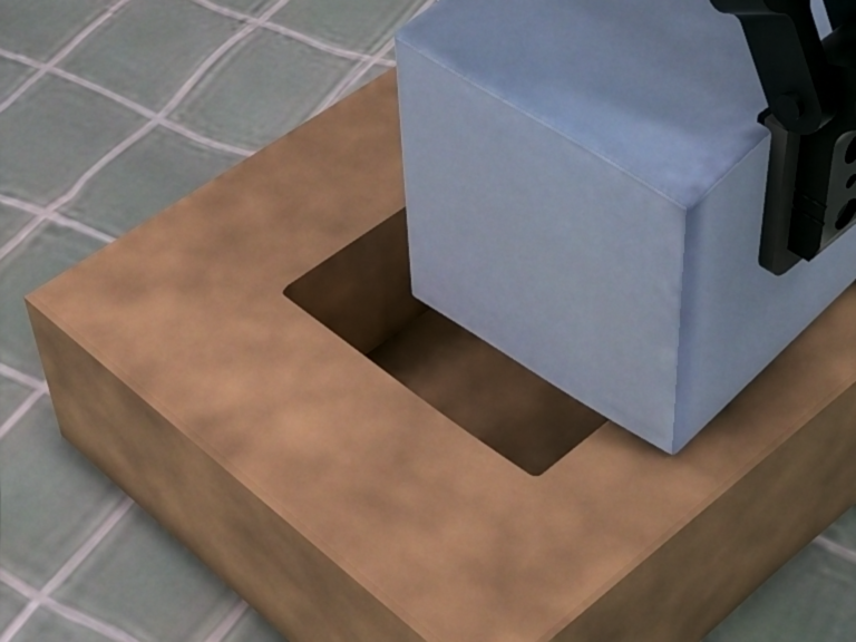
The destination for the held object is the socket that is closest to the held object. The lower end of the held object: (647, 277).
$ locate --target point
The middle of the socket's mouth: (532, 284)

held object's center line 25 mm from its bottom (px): (650, 190)
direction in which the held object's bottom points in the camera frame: [0.06, 0.68, 0.73]
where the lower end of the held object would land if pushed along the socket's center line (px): (647, 281)
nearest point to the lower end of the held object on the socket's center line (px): (532, 280)
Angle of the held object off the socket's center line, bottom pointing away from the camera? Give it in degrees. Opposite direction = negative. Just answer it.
1.0
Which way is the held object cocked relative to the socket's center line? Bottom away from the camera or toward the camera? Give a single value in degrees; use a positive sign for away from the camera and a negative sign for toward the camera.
1.0
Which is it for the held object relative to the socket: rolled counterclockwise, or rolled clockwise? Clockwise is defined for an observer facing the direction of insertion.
counterclockwise
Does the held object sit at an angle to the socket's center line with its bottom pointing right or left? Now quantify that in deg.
right, 0.9 deg
